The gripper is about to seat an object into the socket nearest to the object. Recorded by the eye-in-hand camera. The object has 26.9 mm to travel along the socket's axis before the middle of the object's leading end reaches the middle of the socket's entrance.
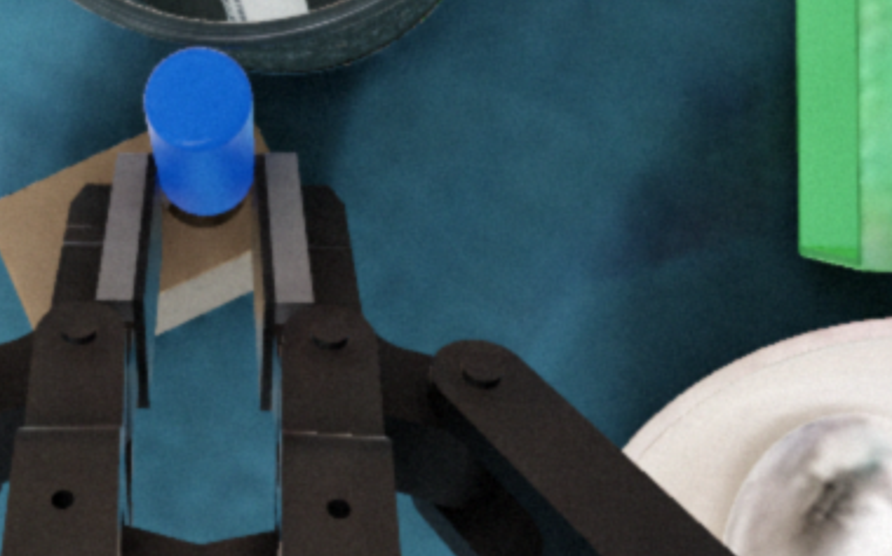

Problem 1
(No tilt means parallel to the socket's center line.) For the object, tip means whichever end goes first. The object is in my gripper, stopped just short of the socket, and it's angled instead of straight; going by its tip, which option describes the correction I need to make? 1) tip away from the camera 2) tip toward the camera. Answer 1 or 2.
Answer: 2
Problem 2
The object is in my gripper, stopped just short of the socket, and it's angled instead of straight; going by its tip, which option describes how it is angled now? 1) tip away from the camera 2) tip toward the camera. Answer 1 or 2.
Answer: 1
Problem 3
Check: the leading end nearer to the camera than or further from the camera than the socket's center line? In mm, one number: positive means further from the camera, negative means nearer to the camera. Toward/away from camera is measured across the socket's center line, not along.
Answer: -5.5
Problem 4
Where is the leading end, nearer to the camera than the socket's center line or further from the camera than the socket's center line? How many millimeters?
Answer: 5.5 mm nearer
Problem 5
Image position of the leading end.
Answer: (205, 168)
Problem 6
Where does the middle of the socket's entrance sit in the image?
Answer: (203, 184)
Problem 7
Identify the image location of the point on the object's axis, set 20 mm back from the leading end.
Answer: (202, 138)
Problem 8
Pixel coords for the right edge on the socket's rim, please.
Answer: (248, 181)
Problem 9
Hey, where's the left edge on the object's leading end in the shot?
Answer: (157, 171)
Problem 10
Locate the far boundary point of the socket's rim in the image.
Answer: (200, 142)
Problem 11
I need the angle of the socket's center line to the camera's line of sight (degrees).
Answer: 17
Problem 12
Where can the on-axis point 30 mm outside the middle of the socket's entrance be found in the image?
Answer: (199, 131)
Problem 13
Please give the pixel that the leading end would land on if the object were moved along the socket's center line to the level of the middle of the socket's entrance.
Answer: (208, 211)
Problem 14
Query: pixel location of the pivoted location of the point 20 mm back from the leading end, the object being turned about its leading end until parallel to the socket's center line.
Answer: (203, 127)
